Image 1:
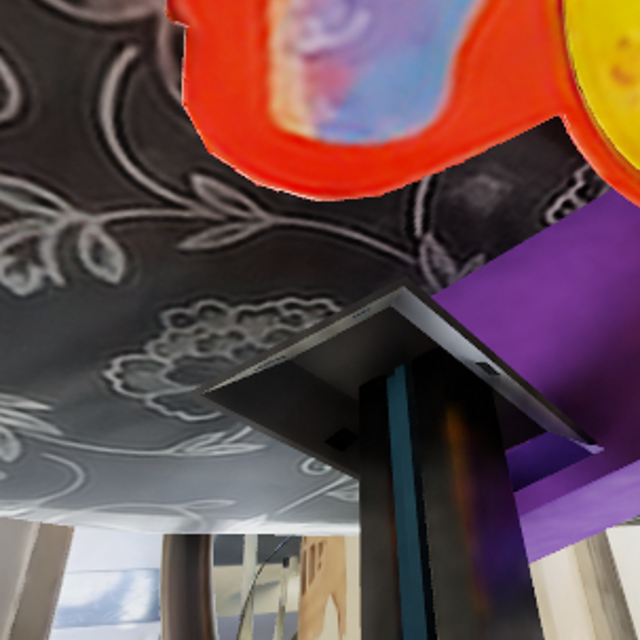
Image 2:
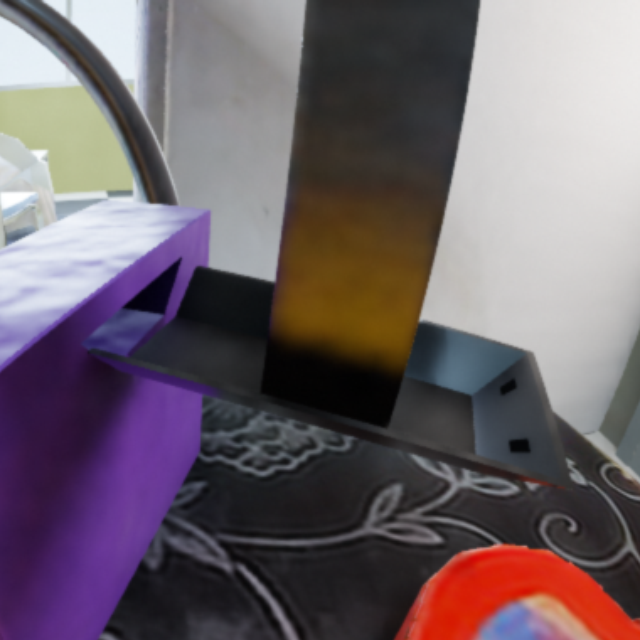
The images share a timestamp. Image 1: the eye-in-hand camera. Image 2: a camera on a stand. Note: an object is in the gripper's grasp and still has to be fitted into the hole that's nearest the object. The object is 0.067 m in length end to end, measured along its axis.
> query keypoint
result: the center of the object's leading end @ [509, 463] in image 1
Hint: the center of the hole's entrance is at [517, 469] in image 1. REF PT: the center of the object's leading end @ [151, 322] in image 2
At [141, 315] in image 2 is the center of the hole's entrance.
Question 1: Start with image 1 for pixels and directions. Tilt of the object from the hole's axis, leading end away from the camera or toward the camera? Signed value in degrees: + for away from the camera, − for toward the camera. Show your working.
If it were straight, the object would be seen about 37° from end-on
It's seen about 36° from end-on
Its back end leans 37 - 36 = 1° toward the camera, so its leading end points away from the camera
=> 1
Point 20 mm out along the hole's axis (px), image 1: [462, 443]
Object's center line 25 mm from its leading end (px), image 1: [445, 419]
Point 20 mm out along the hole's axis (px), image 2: [256, 334]
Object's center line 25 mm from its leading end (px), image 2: [293, 358]
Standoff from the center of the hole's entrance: 1.6 mm
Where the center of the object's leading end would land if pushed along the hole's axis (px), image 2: [142, 321]
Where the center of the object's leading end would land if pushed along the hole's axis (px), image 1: [513, 464]

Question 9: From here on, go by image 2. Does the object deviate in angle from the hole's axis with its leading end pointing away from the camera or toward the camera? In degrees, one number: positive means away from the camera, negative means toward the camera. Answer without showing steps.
3

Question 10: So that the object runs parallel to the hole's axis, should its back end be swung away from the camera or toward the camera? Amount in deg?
Away, 3 deg
